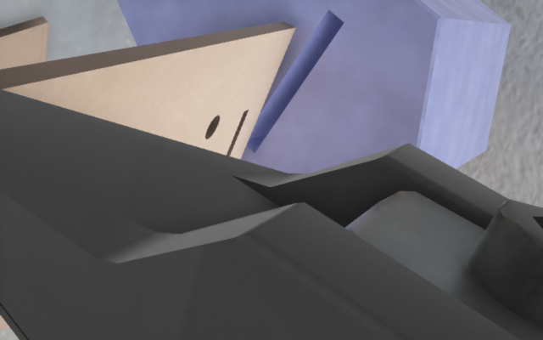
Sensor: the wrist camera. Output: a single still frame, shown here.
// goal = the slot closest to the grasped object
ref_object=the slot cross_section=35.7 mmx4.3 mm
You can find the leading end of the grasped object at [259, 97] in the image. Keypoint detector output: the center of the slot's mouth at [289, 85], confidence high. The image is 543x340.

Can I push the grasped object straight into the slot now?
No. Tilt the grasped object's back end 6.3° up in the image and 11.3° away from the camera, pivoting on its leading end. Turn it 11.5° clockwise, as seen from its back end. Shift the grasped object 1.7 mm up in the image and 7.4 mm towards the camera. Then guide it straight in.
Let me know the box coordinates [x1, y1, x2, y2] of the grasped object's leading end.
[226, 21, 295, 166]
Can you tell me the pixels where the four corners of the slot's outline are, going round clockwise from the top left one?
[328, 9], [344, 22], [254, 153], [241, 140]
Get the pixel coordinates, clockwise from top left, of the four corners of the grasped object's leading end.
[283, 21], [295, 27], [237, 166], [226, 160]
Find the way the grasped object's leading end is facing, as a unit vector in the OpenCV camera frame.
[0.33, -0.27, 0.91]
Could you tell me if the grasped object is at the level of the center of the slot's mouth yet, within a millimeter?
yes
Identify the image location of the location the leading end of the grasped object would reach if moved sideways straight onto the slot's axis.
[287, 85]
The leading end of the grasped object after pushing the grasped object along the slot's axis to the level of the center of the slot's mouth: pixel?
[261, 97]
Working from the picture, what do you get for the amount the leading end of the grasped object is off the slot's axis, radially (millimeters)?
7.6
